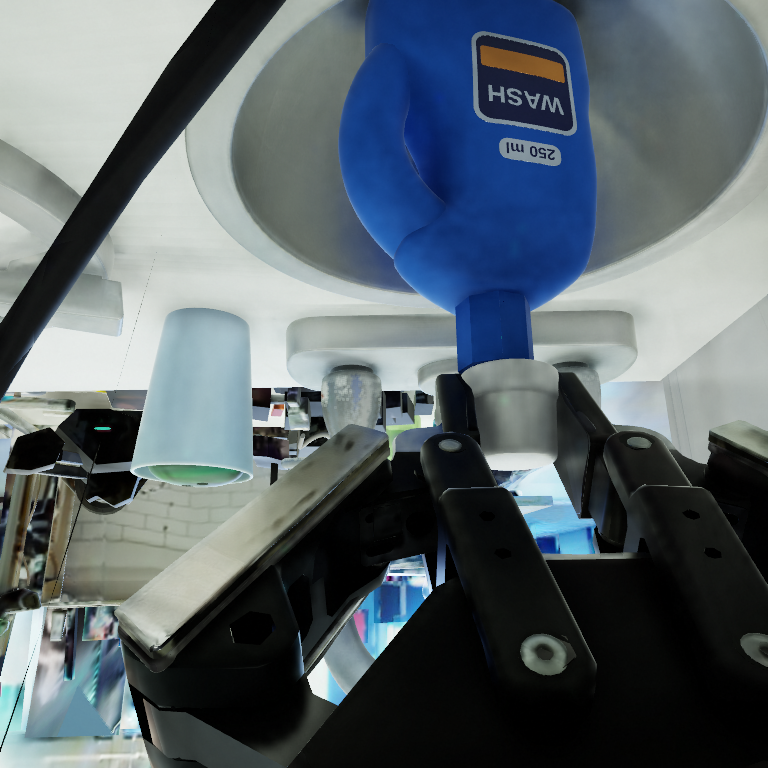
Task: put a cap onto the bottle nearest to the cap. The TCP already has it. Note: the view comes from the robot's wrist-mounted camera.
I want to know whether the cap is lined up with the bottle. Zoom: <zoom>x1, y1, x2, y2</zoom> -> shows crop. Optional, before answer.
<zoom>410, 340, 600, 530</zoom>
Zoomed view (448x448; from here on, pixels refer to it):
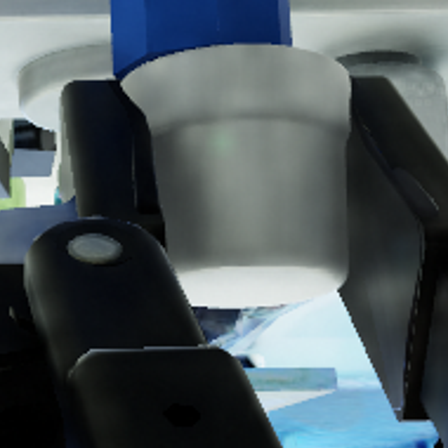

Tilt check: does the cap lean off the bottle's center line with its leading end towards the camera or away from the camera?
Away

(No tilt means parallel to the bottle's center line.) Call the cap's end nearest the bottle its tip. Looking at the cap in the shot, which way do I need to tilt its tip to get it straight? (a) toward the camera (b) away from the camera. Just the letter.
a
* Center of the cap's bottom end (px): [231, 86]
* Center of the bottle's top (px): [203, 75]
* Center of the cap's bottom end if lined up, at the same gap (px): [204, 87]
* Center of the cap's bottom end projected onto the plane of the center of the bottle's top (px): [230, 74]
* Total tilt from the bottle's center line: 1.8°
